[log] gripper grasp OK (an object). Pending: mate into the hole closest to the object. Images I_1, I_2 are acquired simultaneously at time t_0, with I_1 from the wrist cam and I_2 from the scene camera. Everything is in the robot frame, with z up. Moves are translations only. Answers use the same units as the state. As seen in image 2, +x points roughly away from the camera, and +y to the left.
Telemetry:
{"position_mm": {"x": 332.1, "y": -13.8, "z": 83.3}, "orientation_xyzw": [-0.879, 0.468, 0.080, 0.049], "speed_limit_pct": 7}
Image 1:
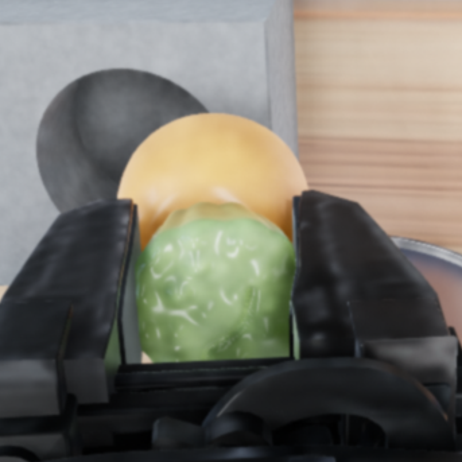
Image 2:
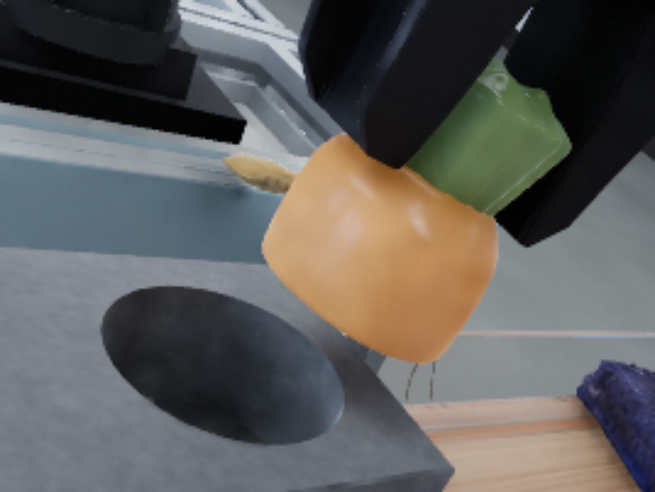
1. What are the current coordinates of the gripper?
{"x": 332.1, "y": -13.8, "z": 83.3}
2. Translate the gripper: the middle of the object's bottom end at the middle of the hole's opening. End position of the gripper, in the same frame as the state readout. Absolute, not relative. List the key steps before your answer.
Now at {"x": 332.1, "y": -13.8, "z": 83.3}
Move by {"x": -11.1, "y": 17.5, "z": -13.5}
x: 332.1 - 11.1 = 321.0
y: -13.8 + 17.5 = 3.7
z: 83.3 - 13.5 = 69.8
Answer: {"x": 321.0, "y": 3.7, "z": 69.8}
